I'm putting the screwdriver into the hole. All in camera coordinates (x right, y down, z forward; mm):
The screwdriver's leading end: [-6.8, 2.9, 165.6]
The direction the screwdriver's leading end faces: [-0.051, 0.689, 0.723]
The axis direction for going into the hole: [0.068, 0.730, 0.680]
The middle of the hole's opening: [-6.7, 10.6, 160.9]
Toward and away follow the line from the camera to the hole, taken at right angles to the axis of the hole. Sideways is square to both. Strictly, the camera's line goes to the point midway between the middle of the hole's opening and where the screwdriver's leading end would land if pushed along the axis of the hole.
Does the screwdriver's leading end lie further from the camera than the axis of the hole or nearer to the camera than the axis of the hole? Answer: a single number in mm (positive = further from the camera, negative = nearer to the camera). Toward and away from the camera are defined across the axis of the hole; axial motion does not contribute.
+9
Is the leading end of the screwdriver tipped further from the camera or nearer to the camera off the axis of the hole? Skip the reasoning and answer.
further
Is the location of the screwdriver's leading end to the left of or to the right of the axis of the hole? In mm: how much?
right, 1 mm
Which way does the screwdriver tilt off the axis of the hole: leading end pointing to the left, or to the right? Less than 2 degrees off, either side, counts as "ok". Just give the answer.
left
